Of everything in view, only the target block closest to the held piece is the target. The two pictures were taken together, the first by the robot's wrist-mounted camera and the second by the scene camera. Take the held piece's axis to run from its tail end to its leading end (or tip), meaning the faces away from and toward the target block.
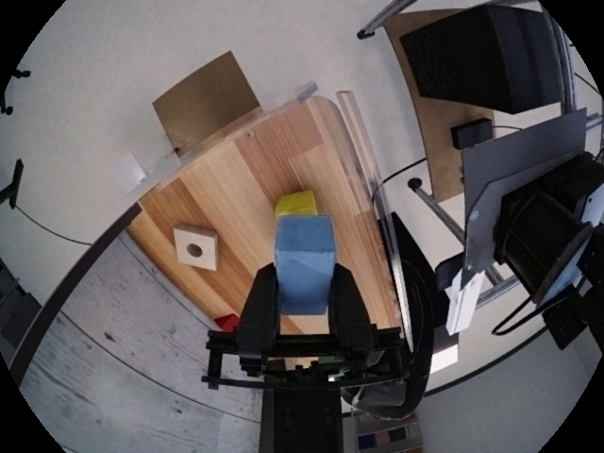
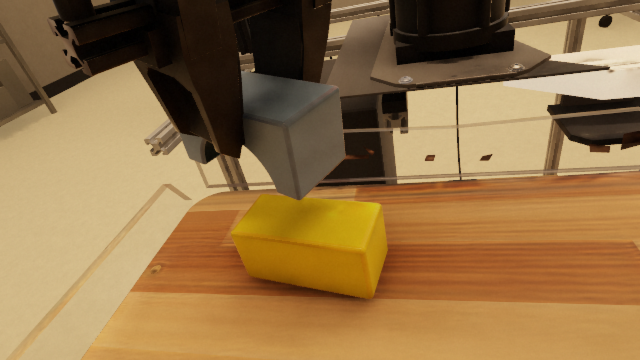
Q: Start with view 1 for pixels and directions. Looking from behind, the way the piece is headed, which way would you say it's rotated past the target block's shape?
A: Clockwise.
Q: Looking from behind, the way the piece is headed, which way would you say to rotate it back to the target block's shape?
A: Counterclockwise.
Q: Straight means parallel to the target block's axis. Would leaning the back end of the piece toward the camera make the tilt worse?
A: No
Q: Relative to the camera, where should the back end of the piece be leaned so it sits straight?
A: Toward the camera
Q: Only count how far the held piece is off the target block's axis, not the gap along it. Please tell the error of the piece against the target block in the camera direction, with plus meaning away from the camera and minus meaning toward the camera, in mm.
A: -12.5 mm
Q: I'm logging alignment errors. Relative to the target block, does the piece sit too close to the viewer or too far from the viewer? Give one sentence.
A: It sits too close to the viewer.
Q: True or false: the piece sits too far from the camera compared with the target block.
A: False
